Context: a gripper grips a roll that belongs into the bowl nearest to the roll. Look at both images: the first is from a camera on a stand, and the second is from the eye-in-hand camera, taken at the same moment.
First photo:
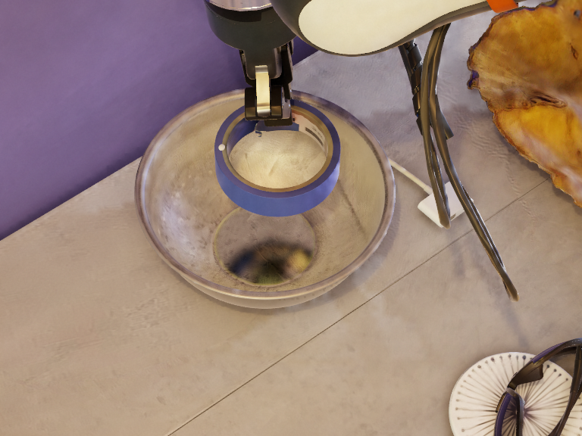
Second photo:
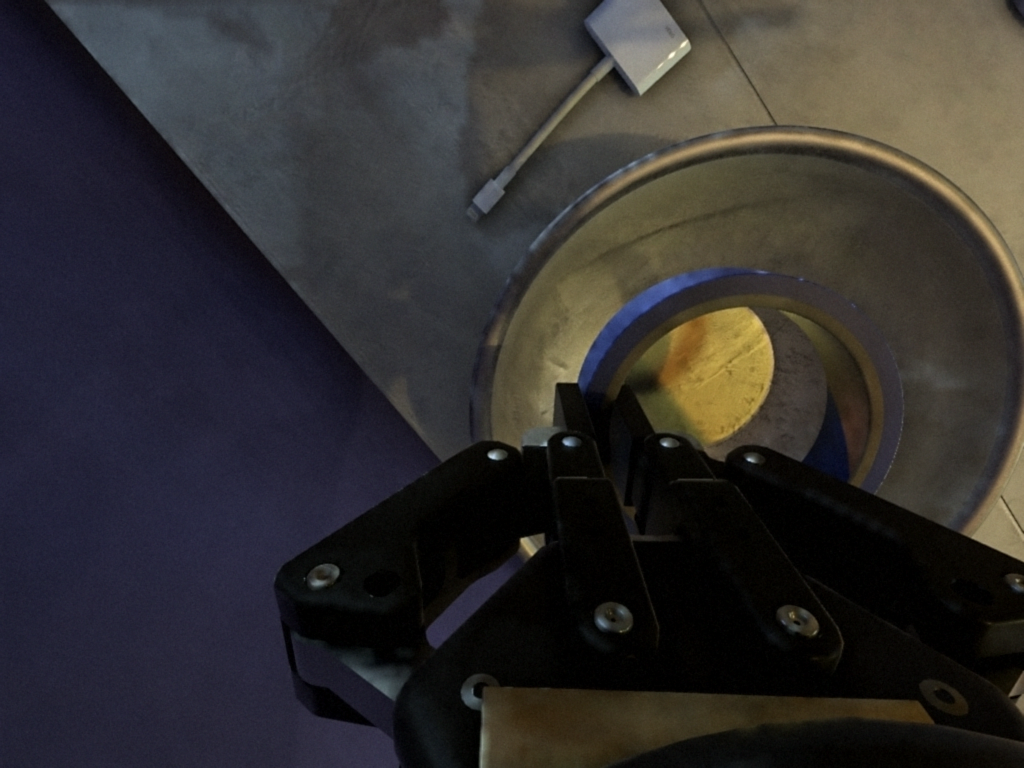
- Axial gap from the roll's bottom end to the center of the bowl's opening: 8.7 mm
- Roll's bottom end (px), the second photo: [712, 408]
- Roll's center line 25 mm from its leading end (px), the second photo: [738, 435]
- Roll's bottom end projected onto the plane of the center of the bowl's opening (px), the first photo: [277, 172]
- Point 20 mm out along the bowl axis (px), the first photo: [265, 172]
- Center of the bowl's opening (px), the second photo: [742, 425]
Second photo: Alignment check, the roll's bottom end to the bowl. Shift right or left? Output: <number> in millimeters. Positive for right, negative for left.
+14.4
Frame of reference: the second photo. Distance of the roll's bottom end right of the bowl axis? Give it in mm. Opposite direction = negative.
-14.4
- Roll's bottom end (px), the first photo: [277, 166]
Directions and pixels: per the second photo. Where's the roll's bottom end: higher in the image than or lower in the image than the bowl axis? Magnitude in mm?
Higher, 9.3 mm
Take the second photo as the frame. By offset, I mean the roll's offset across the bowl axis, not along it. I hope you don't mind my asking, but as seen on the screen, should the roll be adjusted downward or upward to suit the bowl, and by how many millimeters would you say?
Downward, 9.3 mm
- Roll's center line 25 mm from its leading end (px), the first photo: [277, 146]
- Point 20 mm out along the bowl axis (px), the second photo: [764, 447]
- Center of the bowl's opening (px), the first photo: [265, 188]
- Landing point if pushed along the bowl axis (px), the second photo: [704, 400]
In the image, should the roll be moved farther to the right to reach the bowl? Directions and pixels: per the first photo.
No
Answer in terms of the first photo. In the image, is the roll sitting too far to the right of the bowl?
Yes
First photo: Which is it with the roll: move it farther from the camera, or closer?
Move it closer to the camera, 14.5 mm.
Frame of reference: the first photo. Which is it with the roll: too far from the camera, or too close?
Too far from the camera, 14.5 mm.
